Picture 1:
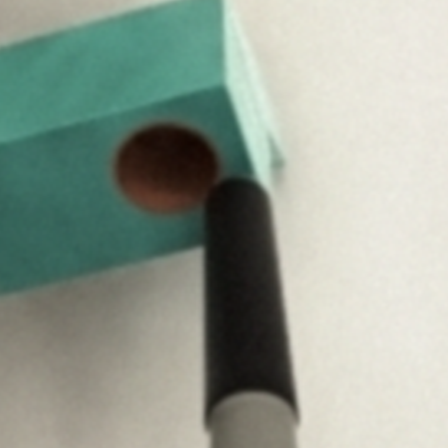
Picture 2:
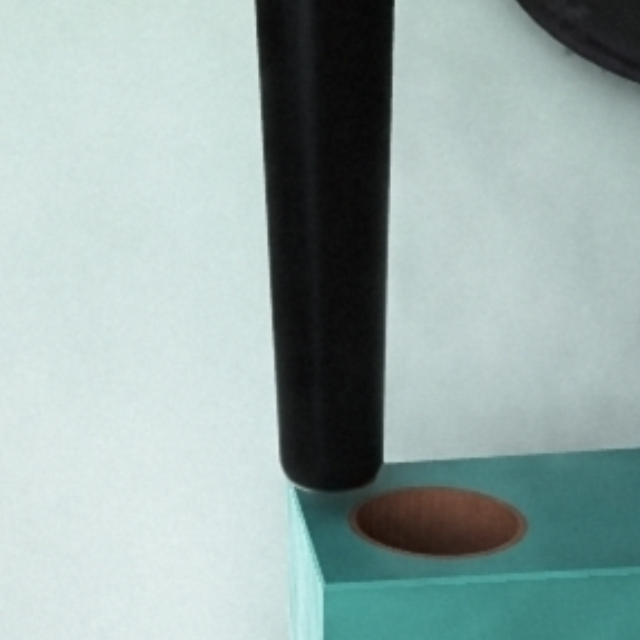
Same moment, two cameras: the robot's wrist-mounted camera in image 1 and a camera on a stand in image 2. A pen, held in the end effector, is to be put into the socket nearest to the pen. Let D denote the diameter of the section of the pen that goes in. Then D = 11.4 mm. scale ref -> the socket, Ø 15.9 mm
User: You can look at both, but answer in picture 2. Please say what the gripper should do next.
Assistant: Shift the pen 10.7 mm right and 5.1 mm to the near side. Then guide it straight in.
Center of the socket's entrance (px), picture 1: (167, 169)
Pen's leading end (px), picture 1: (237, 196)
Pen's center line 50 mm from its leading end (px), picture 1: (251, 414)
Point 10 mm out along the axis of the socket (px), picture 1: (166, 204)
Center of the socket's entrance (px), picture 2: (435, 519)
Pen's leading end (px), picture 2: (331, 484)
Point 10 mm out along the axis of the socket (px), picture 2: (439, 428)
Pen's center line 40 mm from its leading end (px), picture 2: (324, 94)
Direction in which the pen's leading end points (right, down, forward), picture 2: [0.09, 0.93, 0.36]
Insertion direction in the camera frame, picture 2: [0.08, 0.92, 0.38]
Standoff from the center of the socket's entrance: 1.5 mm
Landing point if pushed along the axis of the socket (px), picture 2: (331, 497)
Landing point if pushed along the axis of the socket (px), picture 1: (237, 191)
